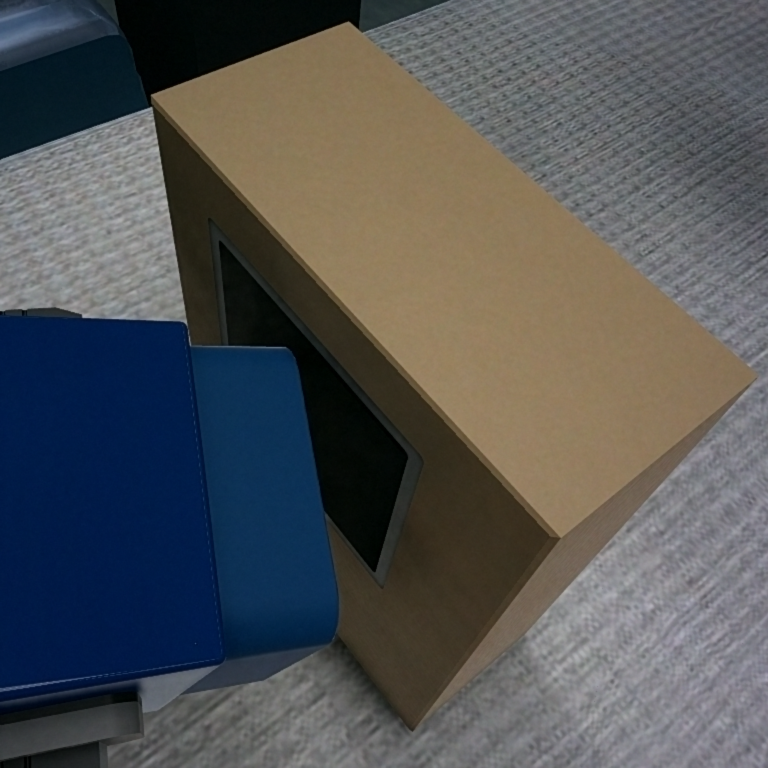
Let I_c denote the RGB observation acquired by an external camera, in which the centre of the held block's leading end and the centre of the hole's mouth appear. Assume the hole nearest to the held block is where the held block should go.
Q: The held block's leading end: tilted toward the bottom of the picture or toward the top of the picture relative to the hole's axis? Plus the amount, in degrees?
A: down, 28°
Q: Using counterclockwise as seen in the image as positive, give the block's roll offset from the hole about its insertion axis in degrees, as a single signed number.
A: -11
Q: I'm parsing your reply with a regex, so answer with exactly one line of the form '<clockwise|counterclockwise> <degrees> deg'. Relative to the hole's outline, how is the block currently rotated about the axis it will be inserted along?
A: clockwise 11 deg
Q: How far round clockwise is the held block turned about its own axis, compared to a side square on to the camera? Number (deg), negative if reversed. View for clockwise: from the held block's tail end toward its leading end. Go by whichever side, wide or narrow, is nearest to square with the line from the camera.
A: -16
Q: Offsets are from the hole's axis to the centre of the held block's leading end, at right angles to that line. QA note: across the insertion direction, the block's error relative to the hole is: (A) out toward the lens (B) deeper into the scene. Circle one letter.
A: A
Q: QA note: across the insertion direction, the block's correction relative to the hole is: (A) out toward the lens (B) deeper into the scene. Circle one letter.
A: B
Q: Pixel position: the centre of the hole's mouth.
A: (302, 419)
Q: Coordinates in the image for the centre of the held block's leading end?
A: (273, 521)
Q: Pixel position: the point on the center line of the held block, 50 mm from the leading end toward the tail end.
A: (19, 541)
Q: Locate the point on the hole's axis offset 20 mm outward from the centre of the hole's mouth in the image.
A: (229, 464)
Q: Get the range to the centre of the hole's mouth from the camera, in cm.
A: 18.6 cm
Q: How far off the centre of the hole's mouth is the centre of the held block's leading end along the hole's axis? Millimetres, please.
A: 19.2 mm
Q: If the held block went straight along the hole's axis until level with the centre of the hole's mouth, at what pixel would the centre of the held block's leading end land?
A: (343, 474)
